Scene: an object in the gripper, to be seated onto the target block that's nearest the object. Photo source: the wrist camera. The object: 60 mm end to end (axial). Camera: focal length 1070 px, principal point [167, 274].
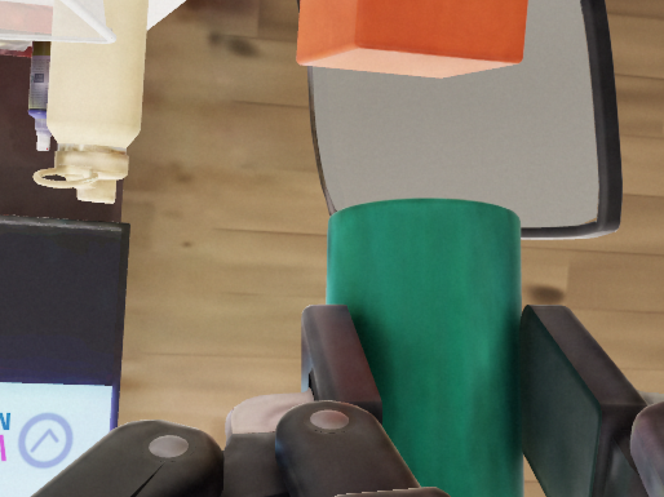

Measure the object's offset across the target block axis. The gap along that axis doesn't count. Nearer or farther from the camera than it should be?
nearer
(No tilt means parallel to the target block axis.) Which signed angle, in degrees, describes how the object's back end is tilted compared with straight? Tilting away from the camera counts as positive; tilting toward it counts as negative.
-12.4°
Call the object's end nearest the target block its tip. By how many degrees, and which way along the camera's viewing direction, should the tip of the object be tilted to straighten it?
12.4° toward the camera
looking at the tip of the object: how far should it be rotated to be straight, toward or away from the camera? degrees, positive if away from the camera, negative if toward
-12.4°
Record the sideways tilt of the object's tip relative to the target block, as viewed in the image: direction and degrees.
Left, 4.1°
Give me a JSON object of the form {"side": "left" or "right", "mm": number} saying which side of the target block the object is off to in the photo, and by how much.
{"side": "right", "mm": 5}
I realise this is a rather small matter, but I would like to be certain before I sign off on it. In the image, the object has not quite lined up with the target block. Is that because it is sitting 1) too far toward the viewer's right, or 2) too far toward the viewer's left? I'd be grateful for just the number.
1
